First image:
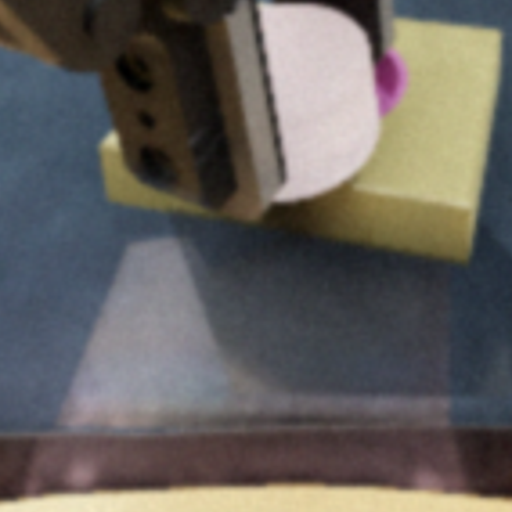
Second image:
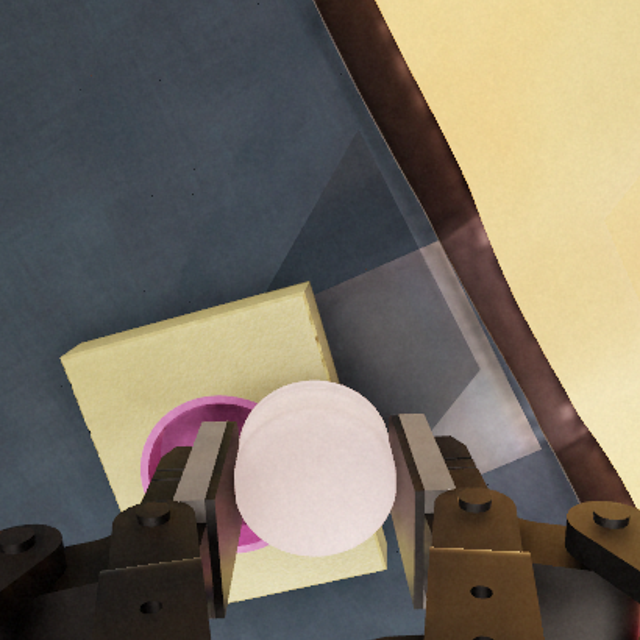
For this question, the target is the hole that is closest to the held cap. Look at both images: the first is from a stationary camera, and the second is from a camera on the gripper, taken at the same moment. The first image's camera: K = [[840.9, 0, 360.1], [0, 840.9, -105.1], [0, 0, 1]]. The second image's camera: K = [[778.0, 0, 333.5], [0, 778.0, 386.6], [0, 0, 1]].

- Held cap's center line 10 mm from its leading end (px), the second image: (315, 472)
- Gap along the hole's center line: 3.1 mm
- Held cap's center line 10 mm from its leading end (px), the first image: (280, 86)
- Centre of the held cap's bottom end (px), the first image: (288, 132)
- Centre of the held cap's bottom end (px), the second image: (314, 451)
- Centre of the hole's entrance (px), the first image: (313, 76)
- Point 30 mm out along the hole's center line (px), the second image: (193, 544)
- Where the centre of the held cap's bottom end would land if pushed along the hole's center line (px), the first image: (289, 146)
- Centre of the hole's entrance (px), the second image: (225, 477)
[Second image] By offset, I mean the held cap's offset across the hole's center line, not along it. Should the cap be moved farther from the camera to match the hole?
Yes
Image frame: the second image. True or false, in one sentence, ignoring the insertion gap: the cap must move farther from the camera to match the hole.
True, it must move farther from the camera.
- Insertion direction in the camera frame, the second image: [0.06, -0.30, 0.95]
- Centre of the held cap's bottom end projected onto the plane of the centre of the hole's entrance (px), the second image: (315, 445)
